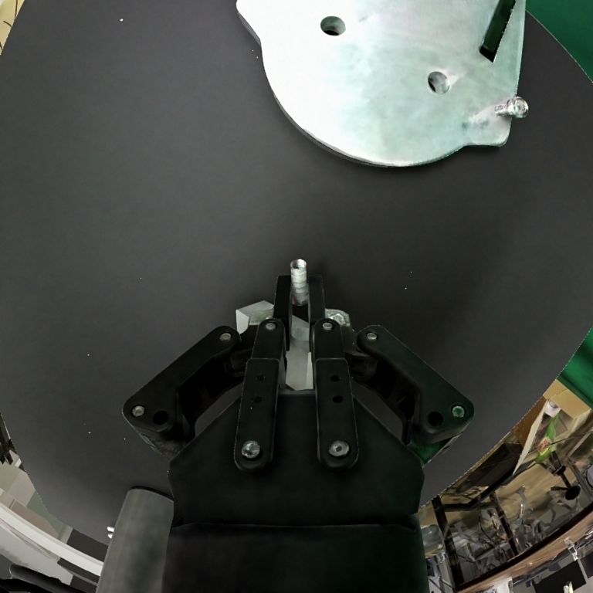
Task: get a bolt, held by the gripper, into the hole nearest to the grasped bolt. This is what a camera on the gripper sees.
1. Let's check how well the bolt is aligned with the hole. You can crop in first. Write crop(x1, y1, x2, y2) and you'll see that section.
crop(230, 220, 380, 370)
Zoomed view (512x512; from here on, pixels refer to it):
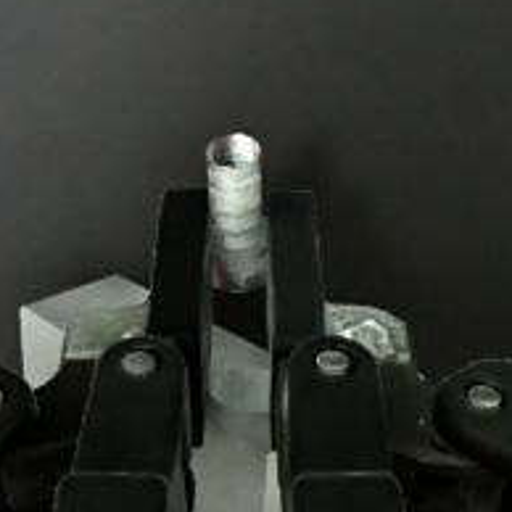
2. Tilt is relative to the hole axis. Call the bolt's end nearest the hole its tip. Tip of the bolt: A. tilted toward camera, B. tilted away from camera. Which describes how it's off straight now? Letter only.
B
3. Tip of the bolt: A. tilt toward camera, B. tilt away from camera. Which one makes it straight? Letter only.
A
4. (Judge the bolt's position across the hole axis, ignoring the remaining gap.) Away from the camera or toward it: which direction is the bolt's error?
Away from the camera.
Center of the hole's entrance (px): (252, 389)
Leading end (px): (238, 267)
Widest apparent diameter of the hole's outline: 85 px
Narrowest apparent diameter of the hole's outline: 44 px
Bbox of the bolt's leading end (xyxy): [199, 241, 277, 295]
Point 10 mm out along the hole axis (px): (255, 337)
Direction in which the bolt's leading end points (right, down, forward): [0.04, 0.72, 0.70]
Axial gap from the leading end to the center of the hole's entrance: 21.7 mm
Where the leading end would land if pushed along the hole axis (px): (232, 382)
